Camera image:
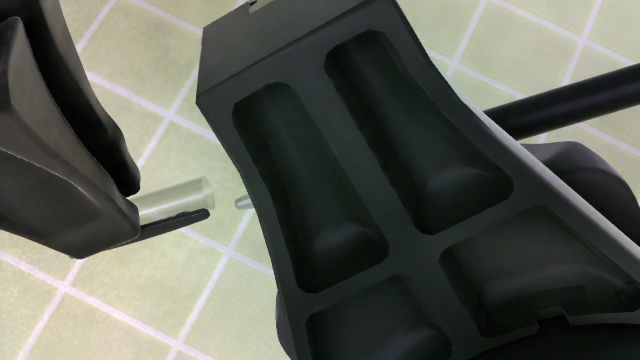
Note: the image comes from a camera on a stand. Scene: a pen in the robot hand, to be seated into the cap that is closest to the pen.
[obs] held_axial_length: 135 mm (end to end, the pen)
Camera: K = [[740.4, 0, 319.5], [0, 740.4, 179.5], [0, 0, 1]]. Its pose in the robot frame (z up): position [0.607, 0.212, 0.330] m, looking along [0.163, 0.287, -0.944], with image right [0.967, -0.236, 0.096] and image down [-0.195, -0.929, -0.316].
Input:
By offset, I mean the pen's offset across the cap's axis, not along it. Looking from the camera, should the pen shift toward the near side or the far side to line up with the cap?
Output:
Far side

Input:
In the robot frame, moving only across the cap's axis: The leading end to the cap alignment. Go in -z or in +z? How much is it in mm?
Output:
-z, 1 mm

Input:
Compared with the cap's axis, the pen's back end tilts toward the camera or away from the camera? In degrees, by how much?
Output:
Toward, 19 degrees

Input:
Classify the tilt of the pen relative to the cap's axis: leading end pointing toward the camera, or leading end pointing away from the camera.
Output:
Away

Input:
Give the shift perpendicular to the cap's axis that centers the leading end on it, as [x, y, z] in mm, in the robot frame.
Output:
[0.4, 6.1, -1.3]

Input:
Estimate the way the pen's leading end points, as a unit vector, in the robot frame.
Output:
[-0.81, 0.09, -0.58]

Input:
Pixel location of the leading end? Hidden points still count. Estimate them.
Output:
(237, 204)

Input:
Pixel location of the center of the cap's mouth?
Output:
(208, 192)

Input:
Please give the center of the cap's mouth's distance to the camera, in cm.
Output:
20.6 cm

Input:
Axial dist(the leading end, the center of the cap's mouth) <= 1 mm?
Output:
No

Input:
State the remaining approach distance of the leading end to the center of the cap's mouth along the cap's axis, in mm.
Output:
8 mm

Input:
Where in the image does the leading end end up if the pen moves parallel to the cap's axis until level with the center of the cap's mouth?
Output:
(211, 212)

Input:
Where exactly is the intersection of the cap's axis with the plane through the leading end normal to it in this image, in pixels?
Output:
(234, 185)
